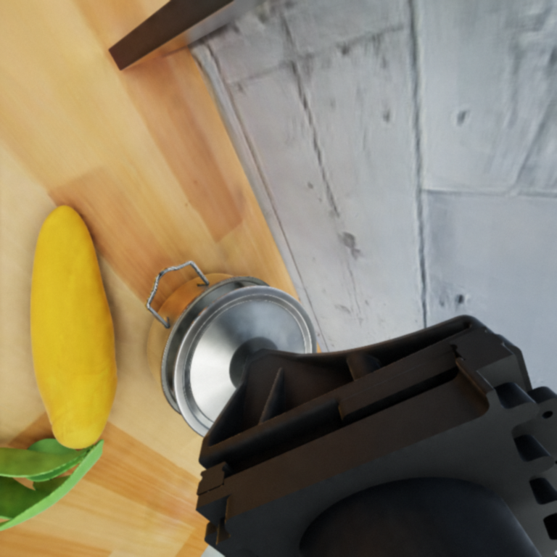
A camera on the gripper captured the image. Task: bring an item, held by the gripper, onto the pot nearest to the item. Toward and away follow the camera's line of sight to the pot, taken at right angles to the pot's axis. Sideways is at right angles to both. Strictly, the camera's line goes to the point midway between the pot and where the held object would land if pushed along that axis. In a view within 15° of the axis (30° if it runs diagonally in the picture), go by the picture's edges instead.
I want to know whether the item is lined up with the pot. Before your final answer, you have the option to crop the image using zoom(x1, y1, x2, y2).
zoom(140, 230, 380, 470)
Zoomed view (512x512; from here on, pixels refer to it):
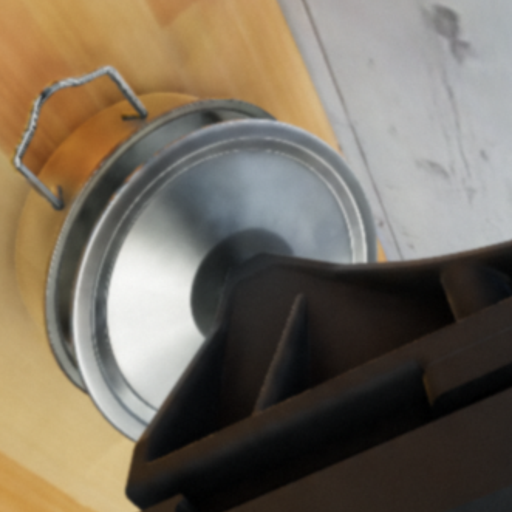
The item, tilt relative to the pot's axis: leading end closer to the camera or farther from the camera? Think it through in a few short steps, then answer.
If it were straight, the item would be seen about 51° from end-on
It's seen about 34° from end-on
Its rear end leans 51 - 34 = 17° closer to the camera, so its leading end points farther from the camera
Final answer: farther
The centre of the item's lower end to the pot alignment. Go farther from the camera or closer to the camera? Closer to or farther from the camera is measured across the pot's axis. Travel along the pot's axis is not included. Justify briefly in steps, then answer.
Leading end at (242, 284), pot at (199, 253)
Gap along the axis ≈ 17.6 mm
Pushed straight on, it lands at (205, 261)
Its miss has a component of 9.2 px farther from the camera
Scale that way ≈ 2.18 px/mm
Offset = 9.2 / 2.18 = 4.2 mm
Final answer: closer
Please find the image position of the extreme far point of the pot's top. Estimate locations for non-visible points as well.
(278, 302)
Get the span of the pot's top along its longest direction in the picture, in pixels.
336
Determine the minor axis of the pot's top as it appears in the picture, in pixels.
226
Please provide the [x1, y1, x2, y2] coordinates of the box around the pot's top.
[45, 98, 307, 407]
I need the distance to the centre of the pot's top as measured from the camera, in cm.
20.4 cm
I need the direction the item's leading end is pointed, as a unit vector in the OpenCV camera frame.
[-0.53, -0.07, 0.85]
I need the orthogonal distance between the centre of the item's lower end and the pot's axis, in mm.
4.4
